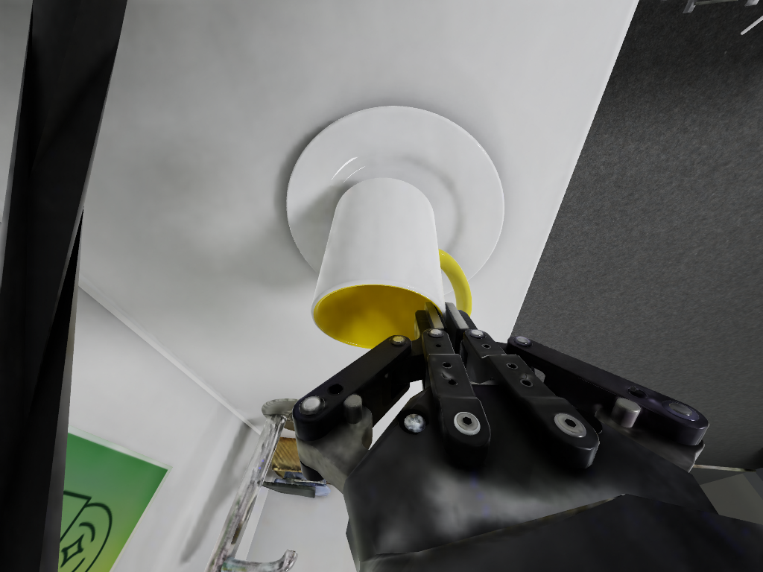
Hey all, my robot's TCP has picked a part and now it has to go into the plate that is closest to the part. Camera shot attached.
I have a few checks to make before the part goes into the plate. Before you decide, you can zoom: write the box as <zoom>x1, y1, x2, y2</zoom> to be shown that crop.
<zoom>150, 20, 600, 470</zoom>
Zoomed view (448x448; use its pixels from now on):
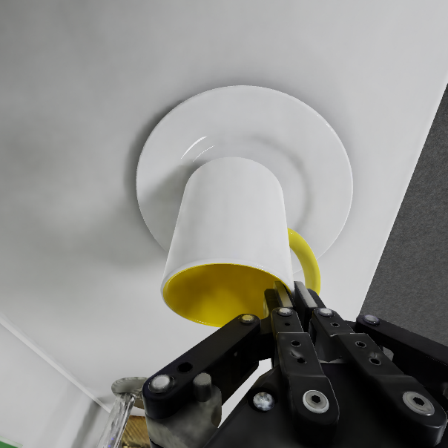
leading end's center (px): (233, 201)
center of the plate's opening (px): (240, 212)
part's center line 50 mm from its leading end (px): (230, 245)
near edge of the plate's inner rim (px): (259, 95)
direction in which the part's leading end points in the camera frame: [0.05, -0.79, 0.61]
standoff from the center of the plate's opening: 7.2 mm
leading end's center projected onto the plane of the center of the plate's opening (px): (234, 197)
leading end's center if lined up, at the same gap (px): (239, 216)
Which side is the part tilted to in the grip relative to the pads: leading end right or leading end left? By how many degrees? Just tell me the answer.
right, 2.2°
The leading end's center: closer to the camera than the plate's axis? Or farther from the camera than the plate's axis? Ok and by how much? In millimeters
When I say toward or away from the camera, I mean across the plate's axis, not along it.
closer, 13.8 mm
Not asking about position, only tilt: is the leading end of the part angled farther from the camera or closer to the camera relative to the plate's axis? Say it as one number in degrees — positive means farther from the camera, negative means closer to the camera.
-9.2
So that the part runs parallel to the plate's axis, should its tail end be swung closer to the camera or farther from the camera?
closer
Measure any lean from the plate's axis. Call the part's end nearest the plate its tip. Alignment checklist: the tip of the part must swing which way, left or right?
right
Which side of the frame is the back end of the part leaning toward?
Right
